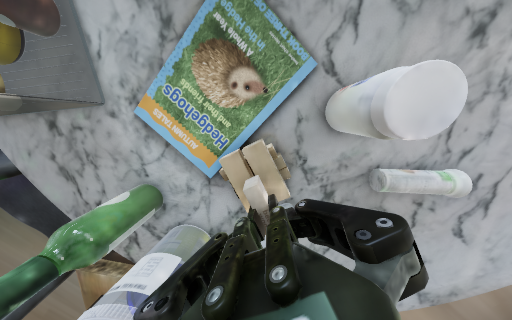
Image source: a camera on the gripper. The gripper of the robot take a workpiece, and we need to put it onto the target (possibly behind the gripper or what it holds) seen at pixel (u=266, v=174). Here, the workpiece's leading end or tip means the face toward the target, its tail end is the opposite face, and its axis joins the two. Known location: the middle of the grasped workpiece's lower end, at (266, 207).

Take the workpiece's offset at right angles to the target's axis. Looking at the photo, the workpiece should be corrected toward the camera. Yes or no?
Yes
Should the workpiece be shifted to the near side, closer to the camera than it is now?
Yes
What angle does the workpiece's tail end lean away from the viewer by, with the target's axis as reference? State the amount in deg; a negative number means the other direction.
-3
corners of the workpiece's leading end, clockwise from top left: (245, 180), (258, 174), (285, 232), (273, 236)
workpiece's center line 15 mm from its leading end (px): (266, 214)
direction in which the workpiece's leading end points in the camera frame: [0.05, -0.21, 0.98]
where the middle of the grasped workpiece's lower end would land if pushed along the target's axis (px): (266, 199)
